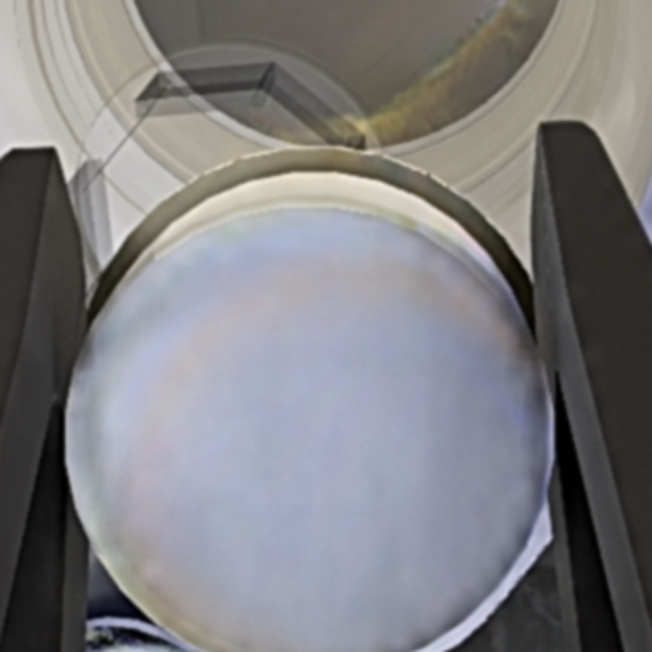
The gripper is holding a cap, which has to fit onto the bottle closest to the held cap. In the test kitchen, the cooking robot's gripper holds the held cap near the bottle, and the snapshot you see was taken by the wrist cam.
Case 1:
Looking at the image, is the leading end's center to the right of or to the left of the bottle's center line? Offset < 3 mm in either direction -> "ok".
Right
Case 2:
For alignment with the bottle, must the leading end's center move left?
Yes
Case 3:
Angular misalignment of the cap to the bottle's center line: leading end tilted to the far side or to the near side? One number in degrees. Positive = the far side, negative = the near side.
+6
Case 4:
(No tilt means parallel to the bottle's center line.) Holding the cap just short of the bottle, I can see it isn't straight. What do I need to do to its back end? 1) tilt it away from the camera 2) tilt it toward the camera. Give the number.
1
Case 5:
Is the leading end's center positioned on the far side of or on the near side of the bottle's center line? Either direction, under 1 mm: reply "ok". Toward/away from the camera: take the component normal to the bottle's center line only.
Far side
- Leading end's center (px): (316, 383)
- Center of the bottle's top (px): (214, 244)
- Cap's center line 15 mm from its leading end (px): (310, 431)
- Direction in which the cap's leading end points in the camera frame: [-0.02, -0.07, 1.00]
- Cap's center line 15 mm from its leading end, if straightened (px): (304, 457)
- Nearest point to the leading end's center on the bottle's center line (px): (183, 319)
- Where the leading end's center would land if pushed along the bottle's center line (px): (329, 301)
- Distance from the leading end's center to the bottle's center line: 10.1 mm
